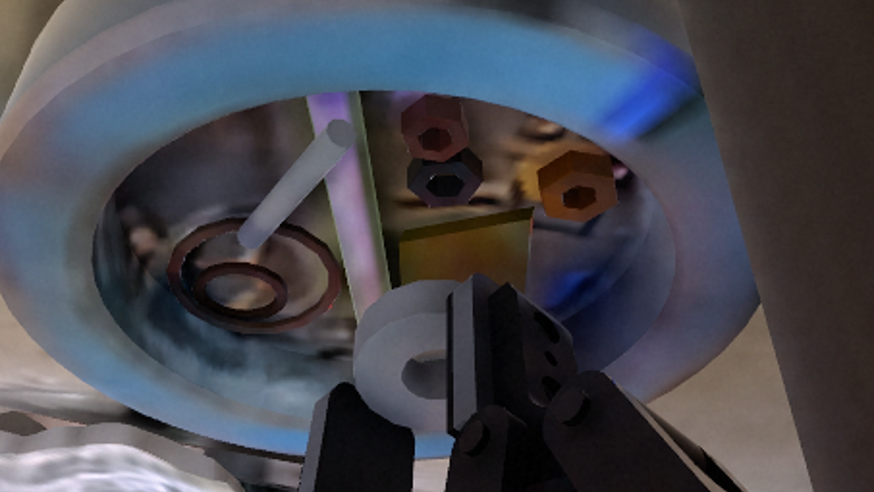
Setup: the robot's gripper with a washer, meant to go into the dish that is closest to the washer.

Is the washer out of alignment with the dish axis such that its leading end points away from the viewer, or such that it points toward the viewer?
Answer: away
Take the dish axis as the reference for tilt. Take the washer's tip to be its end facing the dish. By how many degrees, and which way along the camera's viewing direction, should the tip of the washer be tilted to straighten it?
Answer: 15° toward the camera
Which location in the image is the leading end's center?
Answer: (436, 341)
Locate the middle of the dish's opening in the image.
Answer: (389, 303)
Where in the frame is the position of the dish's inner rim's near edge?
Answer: (381, 92)
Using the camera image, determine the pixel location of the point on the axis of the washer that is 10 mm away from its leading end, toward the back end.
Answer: (437, 376)
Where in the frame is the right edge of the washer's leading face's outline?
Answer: (517, 341)
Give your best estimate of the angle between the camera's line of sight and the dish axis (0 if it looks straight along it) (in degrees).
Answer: 57°
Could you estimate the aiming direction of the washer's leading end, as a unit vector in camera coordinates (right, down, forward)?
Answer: [-0.01, -0.60, 0.80]
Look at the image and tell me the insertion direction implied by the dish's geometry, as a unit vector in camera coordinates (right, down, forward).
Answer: [0.00, -0.79, 0.61]
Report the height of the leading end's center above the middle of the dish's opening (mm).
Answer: 10 mm
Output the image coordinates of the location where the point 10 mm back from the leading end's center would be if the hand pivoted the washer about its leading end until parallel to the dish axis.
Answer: (436, 384)
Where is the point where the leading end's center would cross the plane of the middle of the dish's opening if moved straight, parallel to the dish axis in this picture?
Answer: (435, 303)
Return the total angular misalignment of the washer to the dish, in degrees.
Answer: 15°
